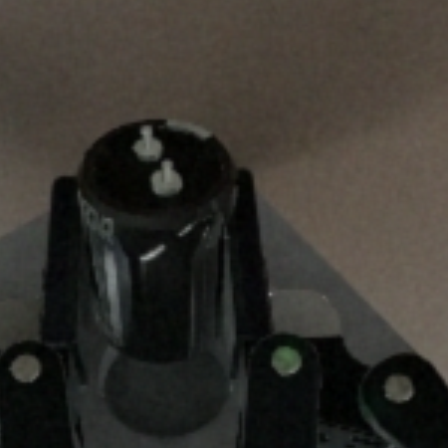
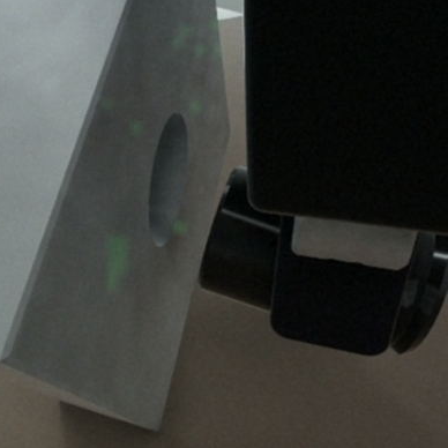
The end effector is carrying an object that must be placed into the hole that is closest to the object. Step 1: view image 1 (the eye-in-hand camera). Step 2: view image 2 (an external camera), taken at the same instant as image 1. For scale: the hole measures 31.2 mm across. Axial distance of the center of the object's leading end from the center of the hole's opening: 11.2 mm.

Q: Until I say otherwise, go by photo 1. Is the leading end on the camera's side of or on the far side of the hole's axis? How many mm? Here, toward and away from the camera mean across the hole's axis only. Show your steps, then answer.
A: Photo 1: leading end at (161, 311), hole at (165, 375)
Photo 2: leading end at (216, 227), hole at (170, 180)
Let g be the gap along the axis, d the offset away from photo 1's camera, and s the offset to the right in photo 1
s ≈ -0.1 mm
In photo 1 it looks 14.6 mm out along the axis: 0.41 g + 0.91 d = 14.6
In photo 2 it looks 12.2 mm out along the axis: 0.97 g + 0.12 d - 0.22 s = 12.2
Solving: g = 11.2 mm, d = 11.0 mm
Final answer: 11.0 mm to the far side
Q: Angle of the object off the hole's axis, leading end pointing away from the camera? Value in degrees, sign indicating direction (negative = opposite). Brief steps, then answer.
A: If it were straight, the object would be seen about 29° from end-on
It's seen about 38° from end-on
Its rear end leans 38 - 29 = 9° away from the camera, so its leading end points towards the camera
Final answer: -9
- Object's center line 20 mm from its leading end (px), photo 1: (159, 252)
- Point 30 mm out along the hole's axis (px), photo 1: (162, 314)
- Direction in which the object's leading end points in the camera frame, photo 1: [0.00, 0.72, 0.70]
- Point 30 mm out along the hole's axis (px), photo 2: (309, 197)
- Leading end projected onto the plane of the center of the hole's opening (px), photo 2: (170, 220)
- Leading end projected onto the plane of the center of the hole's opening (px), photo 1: (162, 333)
